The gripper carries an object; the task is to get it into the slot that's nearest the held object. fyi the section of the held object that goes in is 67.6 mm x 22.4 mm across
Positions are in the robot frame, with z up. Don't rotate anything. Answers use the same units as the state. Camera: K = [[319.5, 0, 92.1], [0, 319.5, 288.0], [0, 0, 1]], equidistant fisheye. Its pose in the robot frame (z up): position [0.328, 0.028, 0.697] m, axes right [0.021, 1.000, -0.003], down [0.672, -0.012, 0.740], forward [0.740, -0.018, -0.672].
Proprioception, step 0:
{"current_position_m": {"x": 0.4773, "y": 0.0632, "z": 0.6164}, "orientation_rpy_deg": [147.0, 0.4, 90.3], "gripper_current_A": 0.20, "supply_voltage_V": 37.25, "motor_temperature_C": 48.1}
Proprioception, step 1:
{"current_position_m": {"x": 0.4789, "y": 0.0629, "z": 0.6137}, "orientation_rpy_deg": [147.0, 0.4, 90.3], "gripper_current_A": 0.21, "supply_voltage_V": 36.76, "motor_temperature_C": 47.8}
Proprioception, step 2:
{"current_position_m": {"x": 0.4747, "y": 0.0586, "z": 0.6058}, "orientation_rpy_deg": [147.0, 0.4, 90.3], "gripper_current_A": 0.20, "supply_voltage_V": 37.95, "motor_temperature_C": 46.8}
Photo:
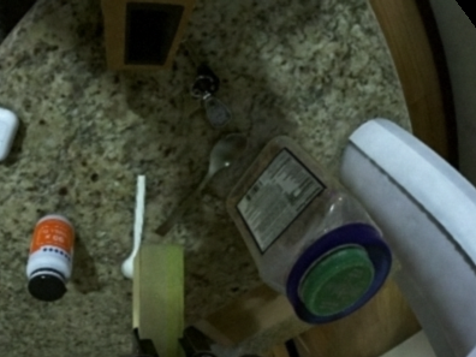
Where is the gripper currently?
{"x": 0.4747, "y": 0.0586, "z": 0.6058}

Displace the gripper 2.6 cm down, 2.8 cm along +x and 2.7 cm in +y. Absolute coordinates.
{"x": 0.5027, "y": 0.0856, "z": 0.5798}
